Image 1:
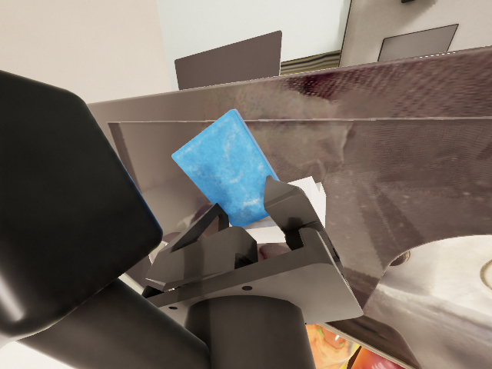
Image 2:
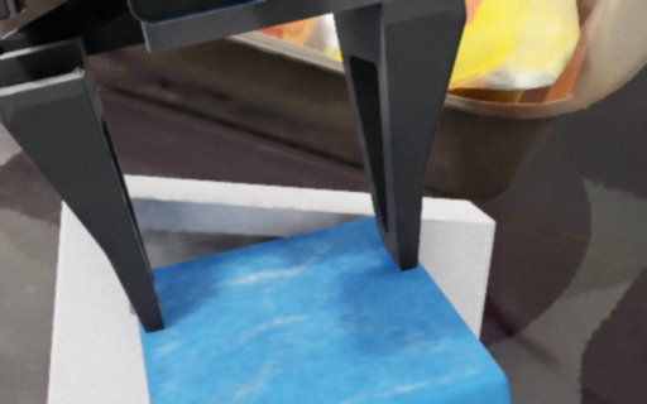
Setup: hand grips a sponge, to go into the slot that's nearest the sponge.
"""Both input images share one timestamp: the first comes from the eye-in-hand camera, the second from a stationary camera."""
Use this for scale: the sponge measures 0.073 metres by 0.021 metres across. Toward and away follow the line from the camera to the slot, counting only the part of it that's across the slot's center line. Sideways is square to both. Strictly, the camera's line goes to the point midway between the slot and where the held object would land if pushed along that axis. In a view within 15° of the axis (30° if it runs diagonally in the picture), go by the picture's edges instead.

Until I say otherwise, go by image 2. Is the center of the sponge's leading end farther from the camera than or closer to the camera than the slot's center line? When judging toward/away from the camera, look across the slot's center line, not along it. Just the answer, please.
Closer
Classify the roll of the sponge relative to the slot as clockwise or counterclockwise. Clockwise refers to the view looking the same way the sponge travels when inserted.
Counterclockwise
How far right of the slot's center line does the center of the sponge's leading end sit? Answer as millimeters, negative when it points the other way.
-0.6
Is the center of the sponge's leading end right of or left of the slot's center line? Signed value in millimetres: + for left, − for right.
+0.6
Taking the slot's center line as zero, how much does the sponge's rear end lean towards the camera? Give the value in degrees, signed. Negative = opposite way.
-5
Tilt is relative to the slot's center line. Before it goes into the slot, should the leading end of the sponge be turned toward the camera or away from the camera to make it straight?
away
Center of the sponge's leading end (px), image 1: [262, 213]
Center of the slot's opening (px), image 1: [261, 213]
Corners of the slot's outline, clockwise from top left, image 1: [240, 210], [293, 198], [292, 217], [233, 225]
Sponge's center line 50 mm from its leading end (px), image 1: [238, 181]
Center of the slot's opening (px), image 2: [270, 280]
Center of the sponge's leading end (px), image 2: [266, 275]
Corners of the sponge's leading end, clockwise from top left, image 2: [130, 272], [384, 212], [395, 278], [147, 338]
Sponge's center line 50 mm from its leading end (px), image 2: [296, 347]
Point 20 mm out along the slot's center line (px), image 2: [281, 301]
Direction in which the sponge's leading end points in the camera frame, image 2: [-0.19, -0.30, 0.93]
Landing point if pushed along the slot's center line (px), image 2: [265, 274]
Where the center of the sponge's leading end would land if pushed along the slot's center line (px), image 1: [262, 214]
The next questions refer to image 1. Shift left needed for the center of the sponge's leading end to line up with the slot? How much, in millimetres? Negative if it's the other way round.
+0.2
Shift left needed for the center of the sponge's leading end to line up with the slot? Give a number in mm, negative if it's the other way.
+0.2
